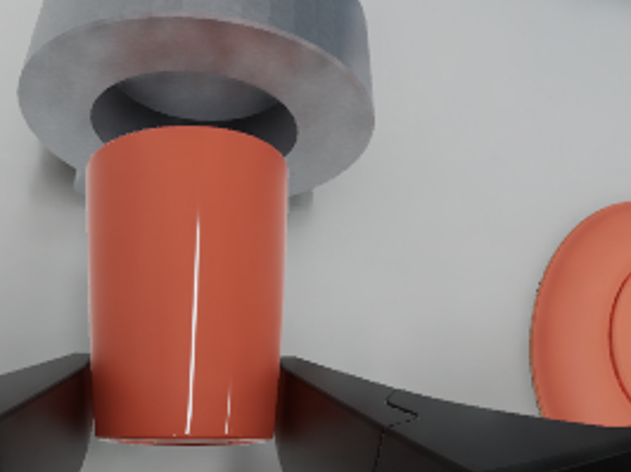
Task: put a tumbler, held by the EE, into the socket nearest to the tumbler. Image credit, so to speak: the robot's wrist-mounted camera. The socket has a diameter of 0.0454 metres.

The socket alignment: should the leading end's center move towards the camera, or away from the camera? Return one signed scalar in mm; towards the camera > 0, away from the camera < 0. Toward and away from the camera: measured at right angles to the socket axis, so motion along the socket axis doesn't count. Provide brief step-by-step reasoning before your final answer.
Leading end at [187, 175], socket at [193, 131]
Gap along the axis ≈ 12.6 mm
Pushed straight in, it lands at [193, 123]
Its miss has a component of 8.8 px towards the camera
Scale that way ≈ 2.35 px/mm
Offset = 8.8 / 2.35 = 3.7 mm
Final answer: -3.7
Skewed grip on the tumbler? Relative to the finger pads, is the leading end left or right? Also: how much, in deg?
left, 1 degree
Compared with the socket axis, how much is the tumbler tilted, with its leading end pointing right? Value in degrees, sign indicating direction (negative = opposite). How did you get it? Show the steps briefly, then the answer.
Leading end at [187, 175]
50 mm back along its center line: [184, 426]
If it were straight, that would be at [155, 424]
The difference has a component of 28.8 px right
At about 5.75 px/mm, that's 28.8 / 5.75 = 5.0 mm
Its back end leans asin(5.0 / 50) = 6° that way, so its leading end points left
Final answer: -6
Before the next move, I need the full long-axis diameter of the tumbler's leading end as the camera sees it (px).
201 px
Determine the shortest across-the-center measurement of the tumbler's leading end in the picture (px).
89 px
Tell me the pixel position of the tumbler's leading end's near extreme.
[192, 124]
